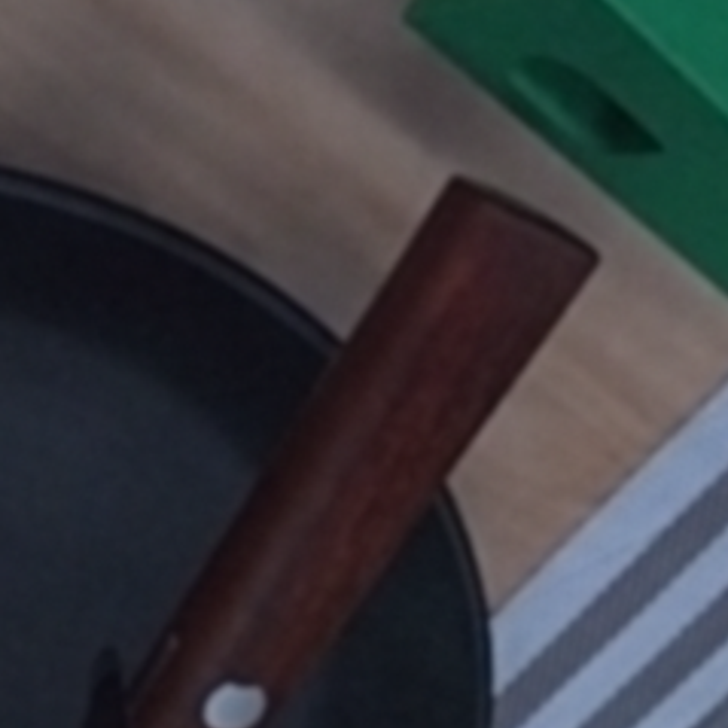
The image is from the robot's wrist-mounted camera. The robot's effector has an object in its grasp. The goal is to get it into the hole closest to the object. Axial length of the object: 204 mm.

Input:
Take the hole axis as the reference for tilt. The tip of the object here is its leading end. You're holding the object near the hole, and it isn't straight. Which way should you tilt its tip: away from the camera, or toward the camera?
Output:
away
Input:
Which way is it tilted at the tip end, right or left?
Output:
right
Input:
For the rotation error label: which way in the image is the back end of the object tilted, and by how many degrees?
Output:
Left, 5°
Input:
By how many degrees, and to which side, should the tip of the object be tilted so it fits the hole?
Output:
5° to the left
